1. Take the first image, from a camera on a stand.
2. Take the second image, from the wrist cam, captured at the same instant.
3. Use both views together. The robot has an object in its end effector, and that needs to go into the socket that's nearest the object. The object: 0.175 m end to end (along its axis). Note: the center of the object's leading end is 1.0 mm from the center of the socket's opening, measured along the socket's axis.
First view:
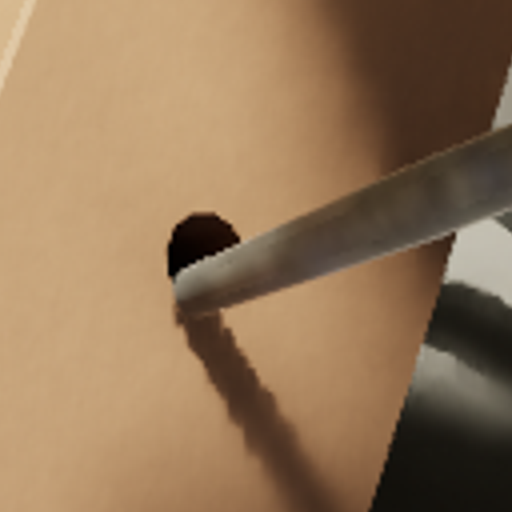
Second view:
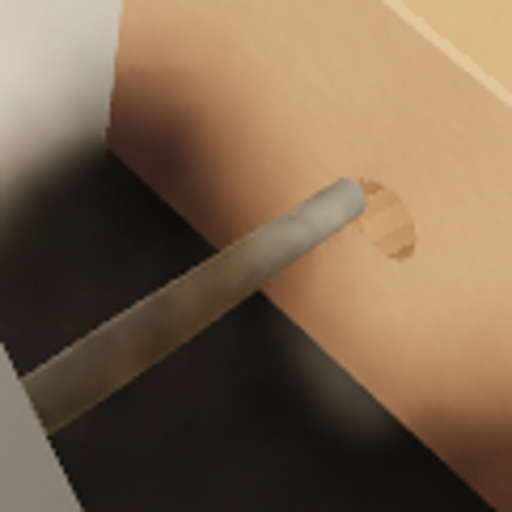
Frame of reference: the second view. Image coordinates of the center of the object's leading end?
[350, 196]

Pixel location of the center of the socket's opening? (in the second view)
[385, 221]

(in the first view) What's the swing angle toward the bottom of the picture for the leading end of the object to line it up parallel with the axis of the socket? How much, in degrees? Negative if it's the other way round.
-6

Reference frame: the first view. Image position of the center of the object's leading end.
[193, 293]

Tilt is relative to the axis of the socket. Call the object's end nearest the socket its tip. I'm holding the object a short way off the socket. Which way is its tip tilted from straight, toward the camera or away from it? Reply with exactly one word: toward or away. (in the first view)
toward

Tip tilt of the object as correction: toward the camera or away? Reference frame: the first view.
As correction, the tip should be tilted 2° away from the camera.

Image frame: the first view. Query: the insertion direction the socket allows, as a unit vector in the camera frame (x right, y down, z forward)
[-0.54, 0.22, 0.81]

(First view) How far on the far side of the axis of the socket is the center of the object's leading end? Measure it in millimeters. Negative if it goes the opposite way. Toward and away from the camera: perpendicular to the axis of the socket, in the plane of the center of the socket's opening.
-2.3

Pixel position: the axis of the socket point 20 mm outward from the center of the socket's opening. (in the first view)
[426, 214]

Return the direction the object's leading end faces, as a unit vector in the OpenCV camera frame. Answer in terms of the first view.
[-0.54, 0.32, 0.78]

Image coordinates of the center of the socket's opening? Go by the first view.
[207, 262]

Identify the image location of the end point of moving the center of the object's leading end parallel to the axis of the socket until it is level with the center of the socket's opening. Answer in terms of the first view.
[182, 295]

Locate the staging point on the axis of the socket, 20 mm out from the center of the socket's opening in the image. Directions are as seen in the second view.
[156, 351]

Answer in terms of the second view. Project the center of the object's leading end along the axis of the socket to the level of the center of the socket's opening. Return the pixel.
[361, 190]

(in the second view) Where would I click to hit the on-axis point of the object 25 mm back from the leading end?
[88, 372]

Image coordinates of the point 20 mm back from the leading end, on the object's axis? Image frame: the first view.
[411, 206]

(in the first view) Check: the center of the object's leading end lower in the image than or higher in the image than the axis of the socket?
lower

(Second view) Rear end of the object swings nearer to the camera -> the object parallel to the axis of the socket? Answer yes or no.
no

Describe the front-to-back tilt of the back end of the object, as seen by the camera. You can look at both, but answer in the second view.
Leaning toward the camera
